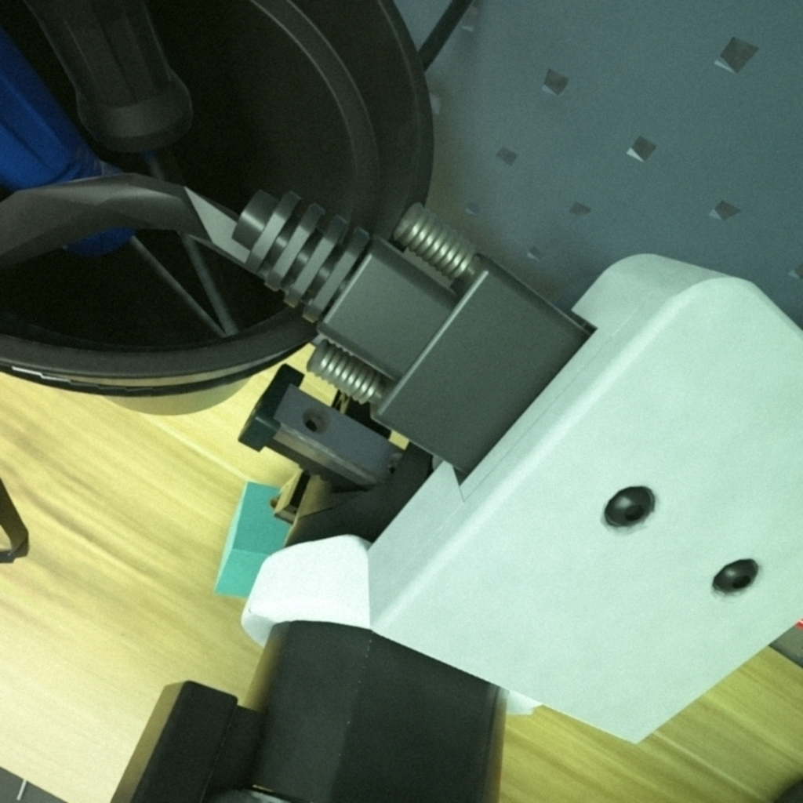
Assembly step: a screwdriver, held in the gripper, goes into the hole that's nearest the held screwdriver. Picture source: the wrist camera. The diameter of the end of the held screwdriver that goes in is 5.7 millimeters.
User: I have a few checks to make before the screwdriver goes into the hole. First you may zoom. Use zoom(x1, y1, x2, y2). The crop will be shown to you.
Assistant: zoom(220, 450, 320, 550)
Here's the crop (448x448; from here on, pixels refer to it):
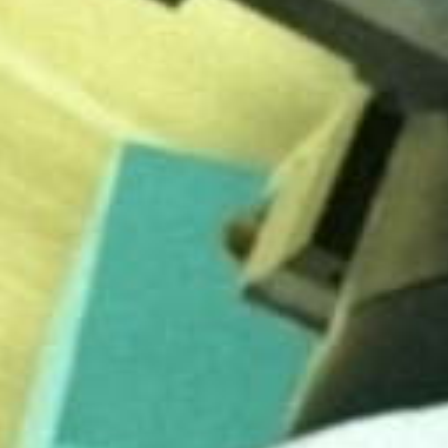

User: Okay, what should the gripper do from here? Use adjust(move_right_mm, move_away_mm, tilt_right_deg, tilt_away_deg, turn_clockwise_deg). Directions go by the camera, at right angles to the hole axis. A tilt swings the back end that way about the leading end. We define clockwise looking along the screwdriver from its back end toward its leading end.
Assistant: adjust(0.4, -0.5, -12, 3, 0)

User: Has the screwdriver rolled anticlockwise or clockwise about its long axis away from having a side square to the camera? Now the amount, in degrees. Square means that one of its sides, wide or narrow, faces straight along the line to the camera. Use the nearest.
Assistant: 25° anticlockwise
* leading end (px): (259, 217)
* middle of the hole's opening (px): (252, 239)
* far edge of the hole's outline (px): (262, 217)
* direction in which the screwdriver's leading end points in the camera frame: [-0.58, 0.51, 0.64]
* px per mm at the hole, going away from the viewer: 7.3
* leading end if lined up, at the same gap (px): (260, 222)
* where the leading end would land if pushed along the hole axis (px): (250, 235)
